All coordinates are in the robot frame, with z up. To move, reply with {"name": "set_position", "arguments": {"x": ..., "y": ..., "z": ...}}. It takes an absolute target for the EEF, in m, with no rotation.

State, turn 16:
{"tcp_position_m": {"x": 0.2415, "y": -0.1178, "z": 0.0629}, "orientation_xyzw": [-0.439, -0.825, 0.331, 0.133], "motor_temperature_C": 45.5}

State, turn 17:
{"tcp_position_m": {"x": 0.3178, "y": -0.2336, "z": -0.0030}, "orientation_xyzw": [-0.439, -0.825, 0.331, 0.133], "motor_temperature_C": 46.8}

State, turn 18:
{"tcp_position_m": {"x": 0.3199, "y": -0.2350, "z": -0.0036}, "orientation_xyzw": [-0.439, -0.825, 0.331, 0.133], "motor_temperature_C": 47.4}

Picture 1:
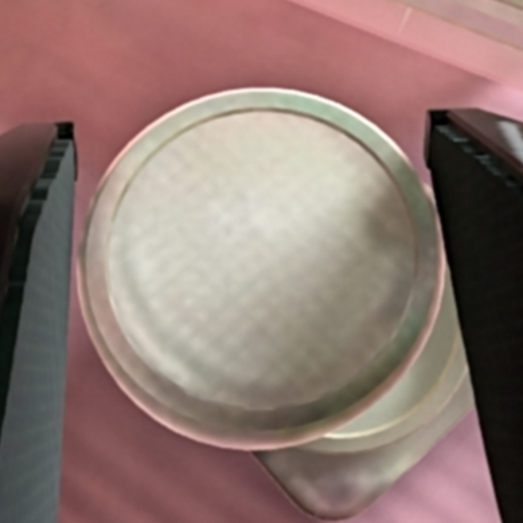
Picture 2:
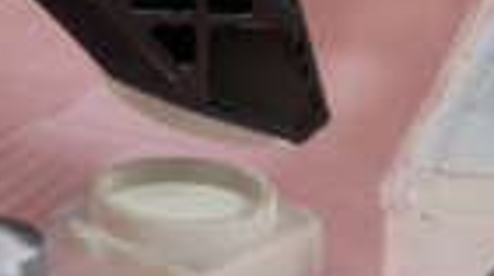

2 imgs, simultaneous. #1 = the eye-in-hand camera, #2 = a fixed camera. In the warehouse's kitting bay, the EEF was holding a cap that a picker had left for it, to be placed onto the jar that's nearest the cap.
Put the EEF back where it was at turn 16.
{"name": "set_position", "arguments": {"x": 0.2415, "y": -0.1178, "z": 0.0629}}

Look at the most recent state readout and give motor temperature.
47.4 C
